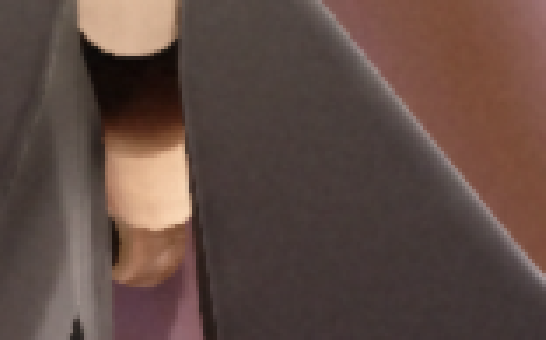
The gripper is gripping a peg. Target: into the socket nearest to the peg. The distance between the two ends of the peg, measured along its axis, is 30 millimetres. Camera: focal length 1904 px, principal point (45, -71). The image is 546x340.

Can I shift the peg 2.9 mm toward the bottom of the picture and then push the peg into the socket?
No. Swing the peg's tail end 13 deg toward the bottom of the picture and 18 deg away from the viewer, pivoting on its leading end. Then make that move, and push it straight in.
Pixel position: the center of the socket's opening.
(140, 237)
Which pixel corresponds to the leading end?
(154, 180)
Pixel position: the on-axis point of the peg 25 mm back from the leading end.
(137, 36)
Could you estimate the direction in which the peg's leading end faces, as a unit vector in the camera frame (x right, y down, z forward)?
[0.08, 0.35, 0.93]
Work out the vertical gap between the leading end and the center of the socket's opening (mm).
5.2 mm
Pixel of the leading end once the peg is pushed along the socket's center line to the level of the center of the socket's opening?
(125, 185)
